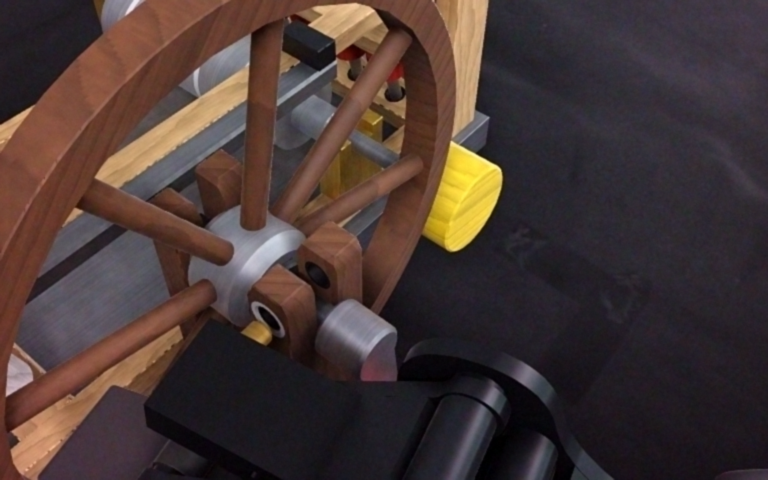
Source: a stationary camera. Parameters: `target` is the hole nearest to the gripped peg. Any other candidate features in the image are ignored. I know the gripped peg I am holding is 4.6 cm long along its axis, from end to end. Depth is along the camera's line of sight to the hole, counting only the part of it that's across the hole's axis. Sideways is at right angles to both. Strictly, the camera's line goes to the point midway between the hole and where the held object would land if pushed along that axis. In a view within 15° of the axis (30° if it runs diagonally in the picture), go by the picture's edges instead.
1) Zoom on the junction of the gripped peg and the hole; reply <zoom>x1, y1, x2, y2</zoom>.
<zoom>250, 280, 350, 380</zoom>
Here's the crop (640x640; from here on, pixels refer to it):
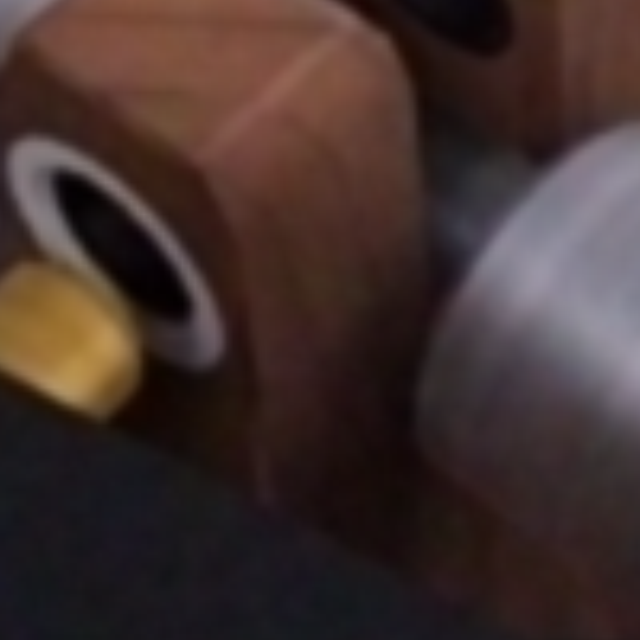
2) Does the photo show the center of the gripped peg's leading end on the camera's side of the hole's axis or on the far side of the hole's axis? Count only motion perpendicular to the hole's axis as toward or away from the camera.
Camera's side
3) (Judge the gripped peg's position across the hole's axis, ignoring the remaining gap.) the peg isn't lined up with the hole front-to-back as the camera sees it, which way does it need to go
back, away from the camera
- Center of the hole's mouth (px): (117, 252)
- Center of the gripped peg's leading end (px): (97, 307)
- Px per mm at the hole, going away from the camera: 11.0
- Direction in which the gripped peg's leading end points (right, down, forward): [0.62, -0.60, 0.51]
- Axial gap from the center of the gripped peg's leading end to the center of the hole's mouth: 3 mm
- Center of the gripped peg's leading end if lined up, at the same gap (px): (43, 320)
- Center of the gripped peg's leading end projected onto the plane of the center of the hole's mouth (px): (172, 238)
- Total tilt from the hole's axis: 2°
